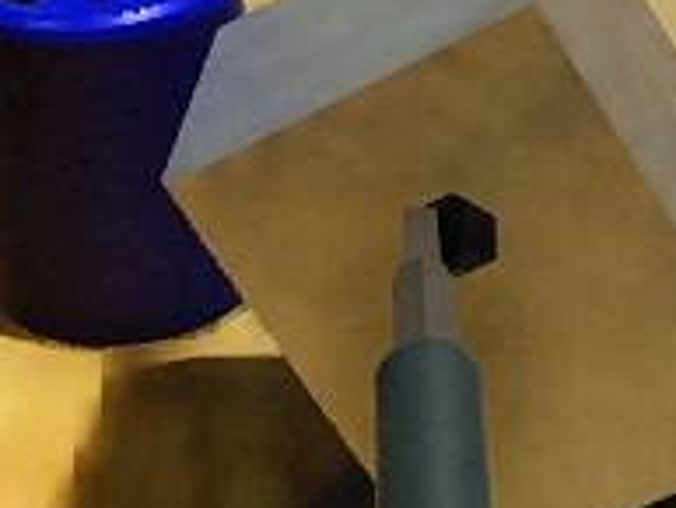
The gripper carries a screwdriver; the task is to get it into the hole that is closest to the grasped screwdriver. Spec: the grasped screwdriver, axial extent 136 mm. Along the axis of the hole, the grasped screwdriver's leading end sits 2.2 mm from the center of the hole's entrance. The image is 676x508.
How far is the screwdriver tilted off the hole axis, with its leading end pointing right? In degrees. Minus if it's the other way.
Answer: -8

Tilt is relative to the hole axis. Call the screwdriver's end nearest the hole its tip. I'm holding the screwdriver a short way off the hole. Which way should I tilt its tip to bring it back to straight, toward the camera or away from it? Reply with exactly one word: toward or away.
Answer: away

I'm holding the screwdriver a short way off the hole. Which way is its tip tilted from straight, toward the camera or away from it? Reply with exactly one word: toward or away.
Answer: toward

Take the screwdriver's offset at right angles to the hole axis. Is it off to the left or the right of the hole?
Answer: left

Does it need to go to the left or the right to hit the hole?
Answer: right

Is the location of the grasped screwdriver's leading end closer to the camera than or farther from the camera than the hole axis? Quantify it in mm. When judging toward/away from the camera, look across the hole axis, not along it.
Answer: Closer, 3.0 mm
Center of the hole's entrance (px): (453, 236)
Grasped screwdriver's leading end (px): (419, 209)
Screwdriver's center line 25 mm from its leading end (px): (431, 451)
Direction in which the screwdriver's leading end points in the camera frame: [0.02, -0.60, 0.80]
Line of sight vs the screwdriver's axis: 39°
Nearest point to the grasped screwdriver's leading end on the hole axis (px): (451, 251)
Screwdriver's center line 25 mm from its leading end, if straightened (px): (382, 404)
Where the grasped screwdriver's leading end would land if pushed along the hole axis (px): (422, 194)
